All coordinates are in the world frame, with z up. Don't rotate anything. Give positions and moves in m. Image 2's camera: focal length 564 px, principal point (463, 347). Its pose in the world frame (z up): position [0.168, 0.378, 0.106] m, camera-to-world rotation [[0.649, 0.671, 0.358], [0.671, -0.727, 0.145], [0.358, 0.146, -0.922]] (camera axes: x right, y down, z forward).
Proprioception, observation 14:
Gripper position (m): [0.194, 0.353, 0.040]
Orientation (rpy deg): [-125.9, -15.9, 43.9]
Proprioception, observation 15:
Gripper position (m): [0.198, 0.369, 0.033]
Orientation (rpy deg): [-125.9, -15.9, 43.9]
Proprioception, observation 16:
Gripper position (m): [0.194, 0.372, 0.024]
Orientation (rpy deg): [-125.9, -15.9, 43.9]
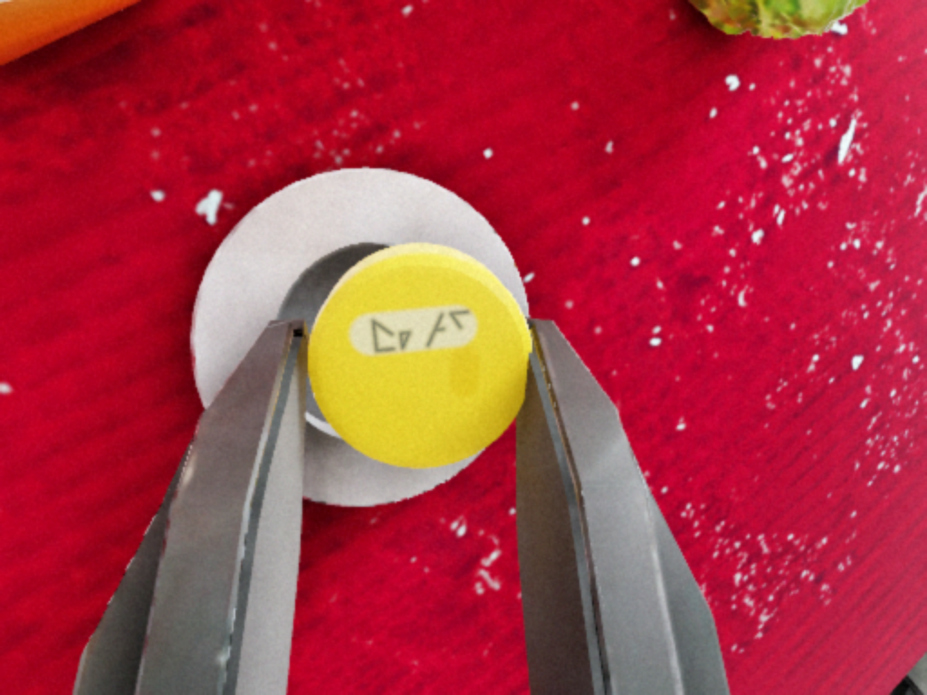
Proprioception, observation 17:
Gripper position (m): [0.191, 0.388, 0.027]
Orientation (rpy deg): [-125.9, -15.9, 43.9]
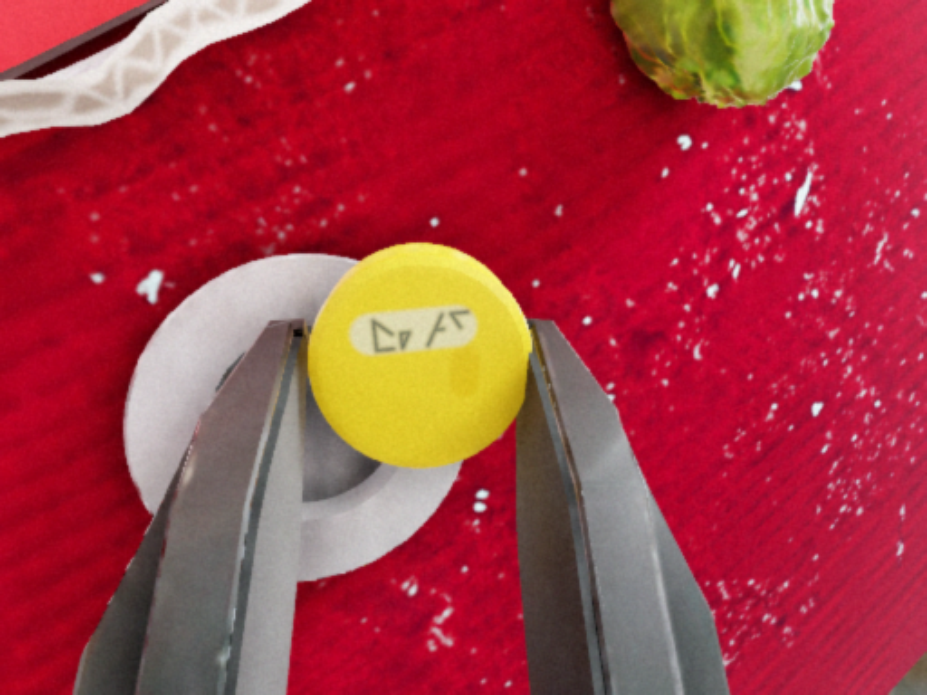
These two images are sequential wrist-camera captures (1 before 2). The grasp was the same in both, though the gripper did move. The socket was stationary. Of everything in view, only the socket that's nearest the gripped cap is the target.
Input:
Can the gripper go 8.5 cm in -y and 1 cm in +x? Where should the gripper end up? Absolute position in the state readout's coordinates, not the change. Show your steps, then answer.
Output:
Now at [0.191, 0.388, 0.027]
Move by [0.010, -0.085, 0.000]
x: 0.191 + 0.010 = 0.201
y: 0.388 - 0.085 = 0.303
z: 0.027 + 0.000 = 0.027
Answer: [0.201, 0.303, 0.027]
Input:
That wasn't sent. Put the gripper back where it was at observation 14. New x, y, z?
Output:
[0.194, 0.353, 0.040]
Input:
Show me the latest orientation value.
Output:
[-125.9, -15.9, 43.9]
